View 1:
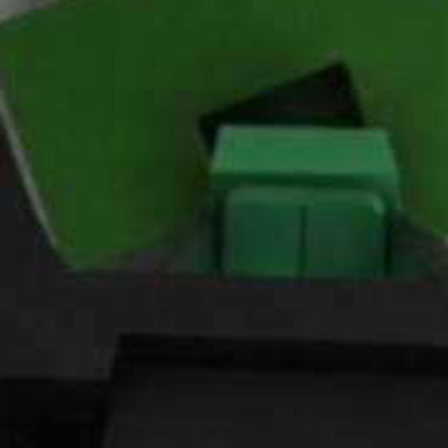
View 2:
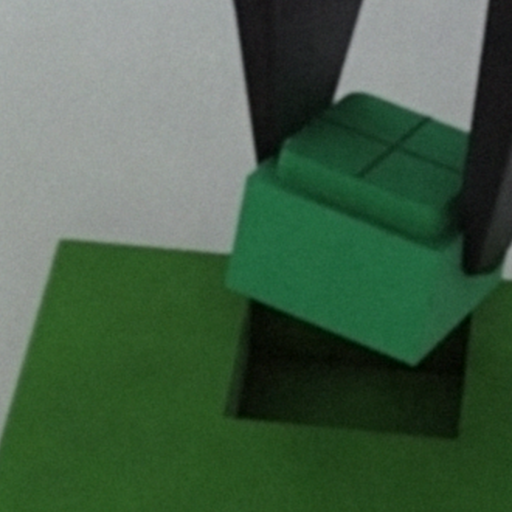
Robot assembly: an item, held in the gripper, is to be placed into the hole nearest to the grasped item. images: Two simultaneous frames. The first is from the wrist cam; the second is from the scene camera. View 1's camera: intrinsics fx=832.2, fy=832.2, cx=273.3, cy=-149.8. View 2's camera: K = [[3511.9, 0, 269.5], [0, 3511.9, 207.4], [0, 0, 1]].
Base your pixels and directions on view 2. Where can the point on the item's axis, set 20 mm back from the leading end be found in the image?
(389, 169)

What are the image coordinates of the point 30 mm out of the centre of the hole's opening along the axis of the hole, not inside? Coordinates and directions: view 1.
(311, 224)

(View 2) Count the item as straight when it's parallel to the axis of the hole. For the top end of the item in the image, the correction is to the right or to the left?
left

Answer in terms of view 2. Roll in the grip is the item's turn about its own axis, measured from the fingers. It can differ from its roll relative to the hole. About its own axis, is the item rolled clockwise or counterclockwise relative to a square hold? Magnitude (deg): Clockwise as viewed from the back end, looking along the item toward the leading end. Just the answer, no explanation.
0°

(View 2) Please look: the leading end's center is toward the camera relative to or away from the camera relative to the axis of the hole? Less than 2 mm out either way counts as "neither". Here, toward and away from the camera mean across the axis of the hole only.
Away

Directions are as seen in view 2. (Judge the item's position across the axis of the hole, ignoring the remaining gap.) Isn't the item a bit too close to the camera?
No

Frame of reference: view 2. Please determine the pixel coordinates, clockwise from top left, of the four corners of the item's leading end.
(223, 286), (318, 207), (501, 282), (414, 366)

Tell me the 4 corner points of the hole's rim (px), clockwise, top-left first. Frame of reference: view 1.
(188, 120), (344, 59), (403, 217), (246, 281)

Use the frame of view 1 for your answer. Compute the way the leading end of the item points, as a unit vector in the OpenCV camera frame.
[0.03, -0.07, 1.00]

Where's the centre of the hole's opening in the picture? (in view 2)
(351, 358)

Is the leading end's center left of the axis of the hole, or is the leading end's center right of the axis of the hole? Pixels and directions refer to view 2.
Right

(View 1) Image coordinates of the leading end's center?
(301, 207)

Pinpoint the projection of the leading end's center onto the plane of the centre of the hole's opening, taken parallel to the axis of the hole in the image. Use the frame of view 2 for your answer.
(361, 346)

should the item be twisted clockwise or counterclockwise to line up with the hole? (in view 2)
counterclockwise

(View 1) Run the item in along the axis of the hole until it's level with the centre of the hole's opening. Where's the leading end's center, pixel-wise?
(296, 186)

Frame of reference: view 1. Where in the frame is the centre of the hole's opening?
(296, 169)

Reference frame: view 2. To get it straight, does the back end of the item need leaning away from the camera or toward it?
Toward the camera

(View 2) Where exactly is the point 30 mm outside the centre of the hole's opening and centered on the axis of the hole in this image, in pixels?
(360, 194)

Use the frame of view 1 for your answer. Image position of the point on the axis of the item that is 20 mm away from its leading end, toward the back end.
(302, 265)

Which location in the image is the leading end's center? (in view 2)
(364, 284)

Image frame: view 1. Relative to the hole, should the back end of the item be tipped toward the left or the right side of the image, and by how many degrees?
Toward the right side, 7 degrees

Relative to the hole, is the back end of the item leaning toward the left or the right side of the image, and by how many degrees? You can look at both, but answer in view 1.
Toward the left side, 7 degrees
